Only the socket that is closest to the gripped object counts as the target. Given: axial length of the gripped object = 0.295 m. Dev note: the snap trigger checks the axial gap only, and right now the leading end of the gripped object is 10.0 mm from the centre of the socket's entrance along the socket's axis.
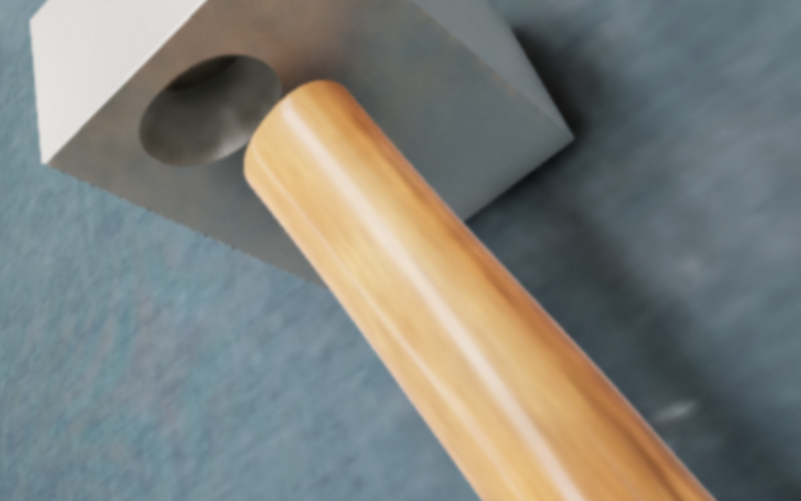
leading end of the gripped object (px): [294, 133]
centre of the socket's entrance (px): [210, 113]
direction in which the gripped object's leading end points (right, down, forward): [-0.48, -0.59, 0.65]
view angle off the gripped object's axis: 43 degrees
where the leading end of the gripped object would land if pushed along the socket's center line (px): [284, 101]
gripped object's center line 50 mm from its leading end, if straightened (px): [357, 327]
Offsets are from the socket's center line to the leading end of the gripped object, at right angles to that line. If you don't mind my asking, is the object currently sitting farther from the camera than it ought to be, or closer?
farther
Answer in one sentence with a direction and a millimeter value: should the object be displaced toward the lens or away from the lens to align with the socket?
It should be displaced 2.4 mm toward the lens.
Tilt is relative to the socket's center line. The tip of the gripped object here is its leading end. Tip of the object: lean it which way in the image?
Right
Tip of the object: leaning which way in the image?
Left
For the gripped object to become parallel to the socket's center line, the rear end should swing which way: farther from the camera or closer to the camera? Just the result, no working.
farther
